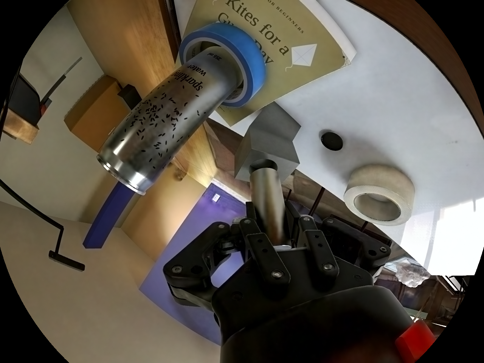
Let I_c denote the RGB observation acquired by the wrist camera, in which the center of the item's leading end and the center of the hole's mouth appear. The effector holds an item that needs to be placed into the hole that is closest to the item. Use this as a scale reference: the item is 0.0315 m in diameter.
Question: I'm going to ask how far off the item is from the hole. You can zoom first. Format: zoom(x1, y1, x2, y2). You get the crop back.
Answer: zoom(190, 140, 360, 310)
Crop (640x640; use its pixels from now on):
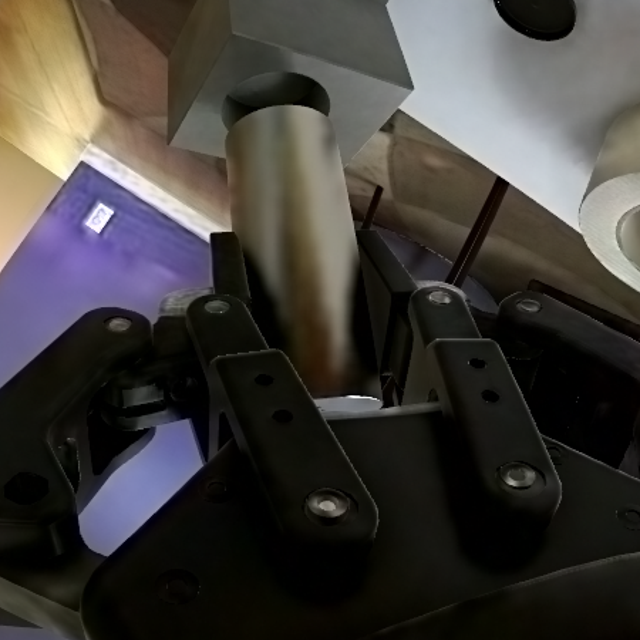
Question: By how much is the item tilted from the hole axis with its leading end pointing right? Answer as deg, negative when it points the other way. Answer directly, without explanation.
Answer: -1
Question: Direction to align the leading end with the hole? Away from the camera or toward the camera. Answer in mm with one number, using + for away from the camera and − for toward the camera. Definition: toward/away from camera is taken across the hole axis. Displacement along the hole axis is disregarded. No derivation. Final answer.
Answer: 7
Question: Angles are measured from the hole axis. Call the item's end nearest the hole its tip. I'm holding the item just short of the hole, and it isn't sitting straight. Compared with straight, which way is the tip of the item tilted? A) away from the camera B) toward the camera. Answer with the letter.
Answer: B
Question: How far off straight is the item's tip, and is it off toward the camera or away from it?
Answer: 3°, toward the camera
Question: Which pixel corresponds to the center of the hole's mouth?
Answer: (275, 111)
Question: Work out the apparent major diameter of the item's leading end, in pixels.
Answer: 111
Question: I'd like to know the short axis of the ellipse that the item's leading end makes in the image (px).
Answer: 66
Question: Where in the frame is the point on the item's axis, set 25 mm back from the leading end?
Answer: (290, 217)
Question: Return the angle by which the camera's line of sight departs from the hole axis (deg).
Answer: 48
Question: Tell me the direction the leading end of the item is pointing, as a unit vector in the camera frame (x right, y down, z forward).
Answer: [-0.04, -0.81, 0.58]
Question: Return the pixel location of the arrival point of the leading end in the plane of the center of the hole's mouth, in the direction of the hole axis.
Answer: (274, 95)
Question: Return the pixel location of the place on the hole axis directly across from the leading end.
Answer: (281, 156)
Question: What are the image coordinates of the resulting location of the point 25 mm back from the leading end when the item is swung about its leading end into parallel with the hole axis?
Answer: (289, 214)
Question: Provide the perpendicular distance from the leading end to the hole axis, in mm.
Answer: 7
